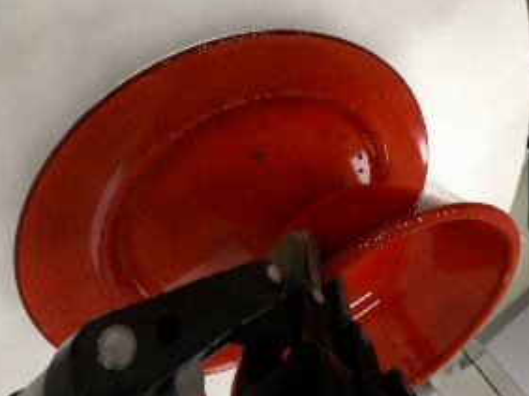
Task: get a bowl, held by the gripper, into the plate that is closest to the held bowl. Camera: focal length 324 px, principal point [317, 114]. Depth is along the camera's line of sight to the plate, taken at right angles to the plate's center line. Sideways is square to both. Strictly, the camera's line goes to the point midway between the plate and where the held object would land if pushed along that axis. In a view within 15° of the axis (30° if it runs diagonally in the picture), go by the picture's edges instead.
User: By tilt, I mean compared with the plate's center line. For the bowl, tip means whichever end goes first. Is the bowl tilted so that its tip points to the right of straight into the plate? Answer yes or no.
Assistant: yes
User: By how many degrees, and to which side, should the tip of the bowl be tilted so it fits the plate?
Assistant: 4° to the left
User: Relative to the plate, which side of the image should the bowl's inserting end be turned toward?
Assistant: Left
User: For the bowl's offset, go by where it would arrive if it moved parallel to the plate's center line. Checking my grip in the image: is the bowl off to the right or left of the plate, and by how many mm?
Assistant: Right, 23.5 mm
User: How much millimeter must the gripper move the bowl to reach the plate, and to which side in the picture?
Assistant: 23.5 mm to the left
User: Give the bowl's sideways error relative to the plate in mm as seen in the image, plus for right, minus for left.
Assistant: +23.5 mm
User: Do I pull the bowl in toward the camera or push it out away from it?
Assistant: Pull it in toward the camera, 15.6 mm.
